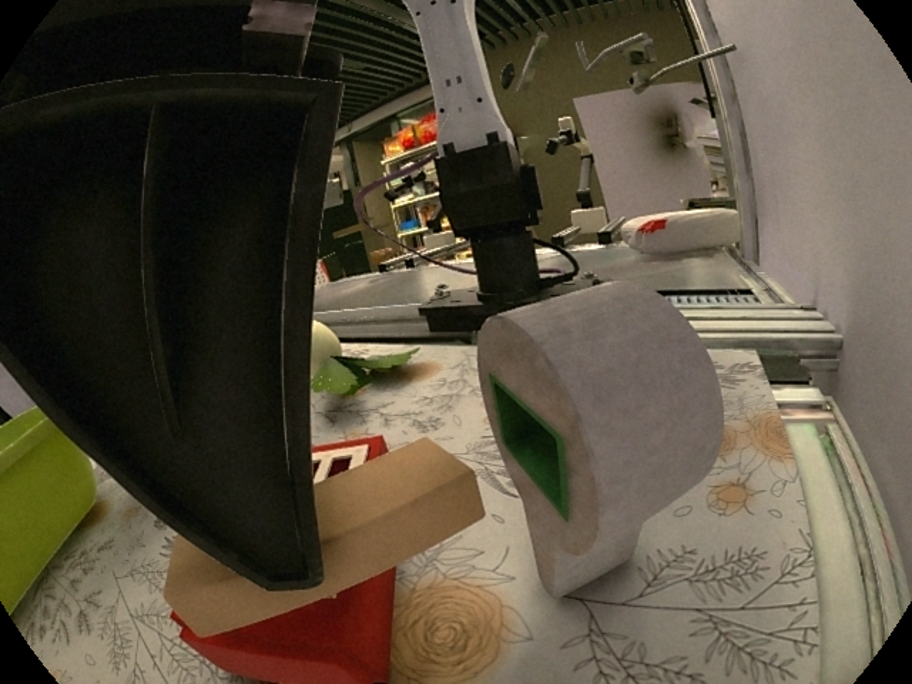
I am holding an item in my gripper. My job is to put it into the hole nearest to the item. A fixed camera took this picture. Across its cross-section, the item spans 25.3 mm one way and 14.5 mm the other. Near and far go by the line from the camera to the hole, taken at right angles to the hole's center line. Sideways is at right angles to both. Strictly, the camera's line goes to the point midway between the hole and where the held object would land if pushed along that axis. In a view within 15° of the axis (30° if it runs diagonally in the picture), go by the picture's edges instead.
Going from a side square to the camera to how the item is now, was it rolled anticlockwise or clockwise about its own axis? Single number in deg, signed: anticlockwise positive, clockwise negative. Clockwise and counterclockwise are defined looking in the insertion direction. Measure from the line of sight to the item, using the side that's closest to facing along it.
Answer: -35
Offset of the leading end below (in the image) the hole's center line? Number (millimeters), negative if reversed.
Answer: +1
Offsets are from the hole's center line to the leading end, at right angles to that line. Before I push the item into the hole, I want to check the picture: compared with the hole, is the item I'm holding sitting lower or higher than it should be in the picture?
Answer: lower
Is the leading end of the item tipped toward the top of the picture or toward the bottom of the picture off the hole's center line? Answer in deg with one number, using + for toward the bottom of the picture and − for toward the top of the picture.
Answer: -7
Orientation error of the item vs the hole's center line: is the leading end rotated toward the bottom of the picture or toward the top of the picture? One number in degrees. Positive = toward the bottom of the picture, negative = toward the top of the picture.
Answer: -7
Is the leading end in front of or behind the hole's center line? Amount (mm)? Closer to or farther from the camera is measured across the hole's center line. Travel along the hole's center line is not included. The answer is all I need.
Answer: behind, 16 mm
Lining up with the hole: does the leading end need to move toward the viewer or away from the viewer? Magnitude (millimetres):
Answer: toward, 16 mm
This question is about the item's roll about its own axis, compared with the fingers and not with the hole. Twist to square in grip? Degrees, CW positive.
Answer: -4°
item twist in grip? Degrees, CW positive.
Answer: +4°
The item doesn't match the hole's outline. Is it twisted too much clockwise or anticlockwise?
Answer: anticlockwise
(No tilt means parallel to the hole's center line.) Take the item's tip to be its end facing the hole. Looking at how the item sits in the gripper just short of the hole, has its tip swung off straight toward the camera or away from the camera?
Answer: Its tip has swung 13° away from the camera.
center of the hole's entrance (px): [525, 441]
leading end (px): [454, 473]
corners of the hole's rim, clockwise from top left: [492, 380], [556, 438], [562, 512], [505, 443]
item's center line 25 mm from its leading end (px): [365, 516]
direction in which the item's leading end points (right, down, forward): [0.84, -0.31, 0.45]
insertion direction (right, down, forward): [0.93, -0.29, 0.21]
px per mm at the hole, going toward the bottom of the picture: 4.4
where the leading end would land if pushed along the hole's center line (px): [510, 452]
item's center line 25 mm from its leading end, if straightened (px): [361, 503]
